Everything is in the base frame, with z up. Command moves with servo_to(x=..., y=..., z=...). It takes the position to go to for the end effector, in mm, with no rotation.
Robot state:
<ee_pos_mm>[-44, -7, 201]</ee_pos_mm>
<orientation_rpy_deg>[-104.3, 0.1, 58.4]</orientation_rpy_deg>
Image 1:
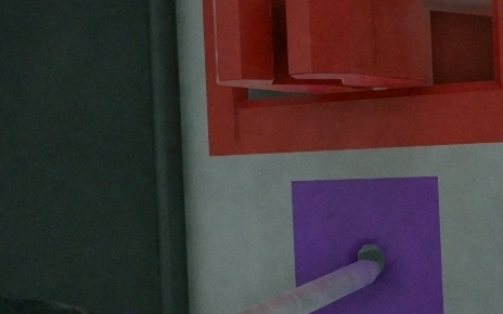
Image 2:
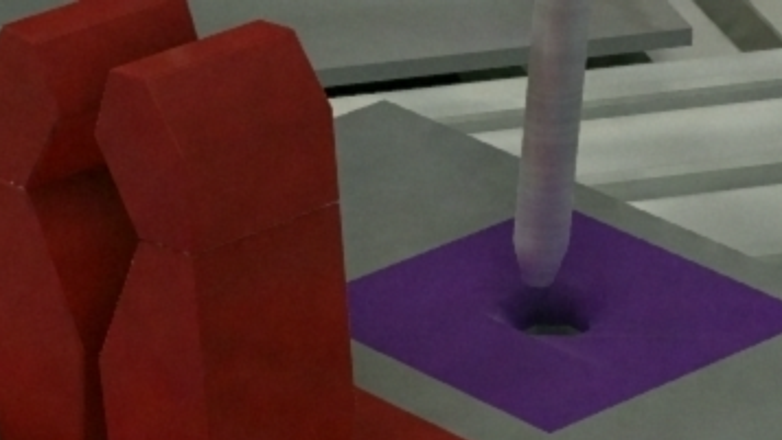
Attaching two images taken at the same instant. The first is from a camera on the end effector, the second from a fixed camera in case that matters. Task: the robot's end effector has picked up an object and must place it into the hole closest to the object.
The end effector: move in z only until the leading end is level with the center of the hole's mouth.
servo_to(x=-44, y=-7, z=199)
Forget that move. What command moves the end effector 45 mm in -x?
servo_to(x=-89, y=-7, z=201)
